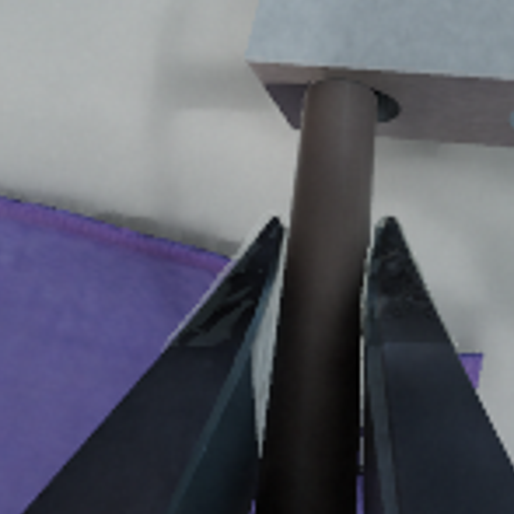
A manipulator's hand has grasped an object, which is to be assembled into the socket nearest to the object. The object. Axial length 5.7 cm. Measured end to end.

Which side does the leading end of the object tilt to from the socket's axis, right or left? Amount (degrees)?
4° left

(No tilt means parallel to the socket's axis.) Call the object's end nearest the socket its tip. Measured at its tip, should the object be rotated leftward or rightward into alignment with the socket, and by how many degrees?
Rightward, 4°

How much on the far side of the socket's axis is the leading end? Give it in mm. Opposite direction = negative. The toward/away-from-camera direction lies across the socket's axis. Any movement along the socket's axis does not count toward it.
-6

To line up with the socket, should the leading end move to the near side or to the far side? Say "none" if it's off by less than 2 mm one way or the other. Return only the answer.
far side

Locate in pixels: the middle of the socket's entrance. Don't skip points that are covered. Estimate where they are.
(357, 105)

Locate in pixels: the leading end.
(341, 96)

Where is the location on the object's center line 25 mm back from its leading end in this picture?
(327, 263)

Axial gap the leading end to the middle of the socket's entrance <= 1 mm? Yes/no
yes

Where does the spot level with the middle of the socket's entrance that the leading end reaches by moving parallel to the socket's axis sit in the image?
(342, 92)
